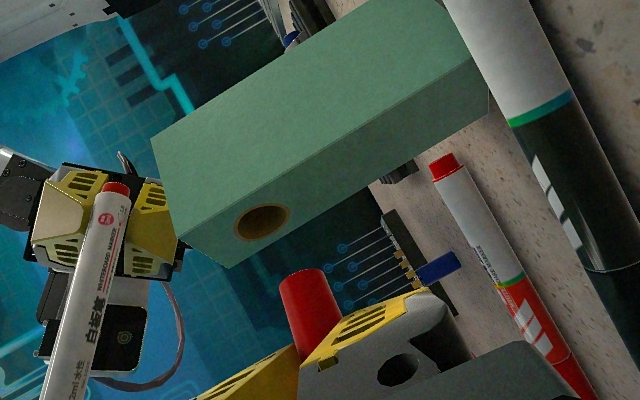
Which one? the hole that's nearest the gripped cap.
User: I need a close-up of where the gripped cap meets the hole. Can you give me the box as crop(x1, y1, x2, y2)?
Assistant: crop(190, 160, 400, 370)
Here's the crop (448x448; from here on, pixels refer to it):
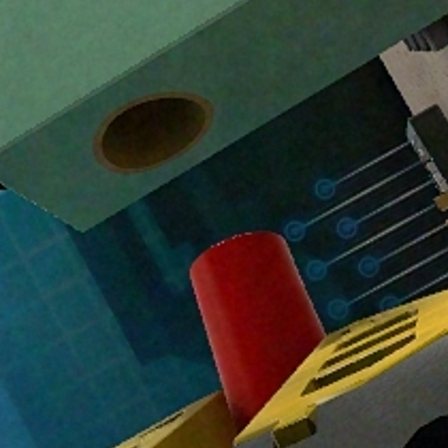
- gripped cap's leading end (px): (238, 258)
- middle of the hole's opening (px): (153, 133)
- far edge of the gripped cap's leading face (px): (245, 278)
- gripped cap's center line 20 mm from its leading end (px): (281, 382)
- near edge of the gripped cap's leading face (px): (229, 237)
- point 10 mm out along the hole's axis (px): (174, 183)
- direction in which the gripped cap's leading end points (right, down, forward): [-0.33, -0.75, 0.57]
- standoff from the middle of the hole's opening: 0.021 m
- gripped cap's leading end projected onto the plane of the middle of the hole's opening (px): (190, 151)
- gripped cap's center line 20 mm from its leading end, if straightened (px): (291, 378)

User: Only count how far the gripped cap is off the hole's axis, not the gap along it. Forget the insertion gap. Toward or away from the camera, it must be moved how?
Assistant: Toward the camera

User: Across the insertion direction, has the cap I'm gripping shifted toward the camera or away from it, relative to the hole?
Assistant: It has shifted away from the camera.

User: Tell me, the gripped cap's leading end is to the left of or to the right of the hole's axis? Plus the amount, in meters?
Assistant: right, 0.004 m

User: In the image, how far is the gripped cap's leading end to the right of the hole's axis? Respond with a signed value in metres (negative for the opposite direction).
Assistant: 0.004
